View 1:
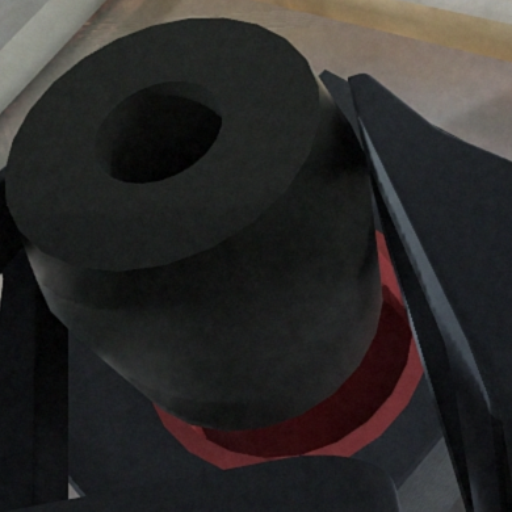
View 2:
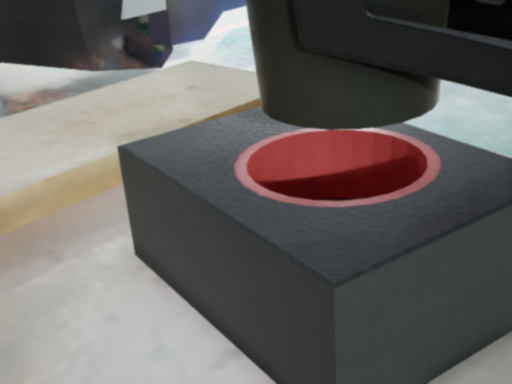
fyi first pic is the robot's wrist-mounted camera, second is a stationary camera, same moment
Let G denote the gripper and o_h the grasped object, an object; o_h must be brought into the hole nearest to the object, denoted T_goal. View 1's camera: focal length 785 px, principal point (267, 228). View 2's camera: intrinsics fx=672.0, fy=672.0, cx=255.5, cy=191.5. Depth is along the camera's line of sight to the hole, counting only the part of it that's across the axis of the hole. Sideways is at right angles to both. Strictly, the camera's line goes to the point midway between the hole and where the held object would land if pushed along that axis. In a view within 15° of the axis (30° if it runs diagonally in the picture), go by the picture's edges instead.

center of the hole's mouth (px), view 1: (281, 329)
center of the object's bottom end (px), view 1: (248, 301)
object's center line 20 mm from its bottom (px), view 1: (215, 239)
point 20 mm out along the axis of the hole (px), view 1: (255, 279)
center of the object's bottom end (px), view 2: (348, 99)
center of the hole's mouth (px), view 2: (335, 161)
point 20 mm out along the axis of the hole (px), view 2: (334, 94)
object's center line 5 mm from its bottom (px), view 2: (347, 81)
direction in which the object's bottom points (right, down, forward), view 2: [0.08, 0.90, 0.42]
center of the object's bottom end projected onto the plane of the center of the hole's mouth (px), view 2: (348, 163)
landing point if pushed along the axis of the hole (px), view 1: (273, 348)
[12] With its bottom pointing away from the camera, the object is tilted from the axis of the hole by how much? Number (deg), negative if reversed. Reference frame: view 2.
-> -0.3
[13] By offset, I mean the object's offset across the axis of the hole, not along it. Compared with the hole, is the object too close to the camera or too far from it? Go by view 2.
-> Too close
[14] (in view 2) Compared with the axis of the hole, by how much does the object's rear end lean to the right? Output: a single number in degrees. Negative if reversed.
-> -0.8
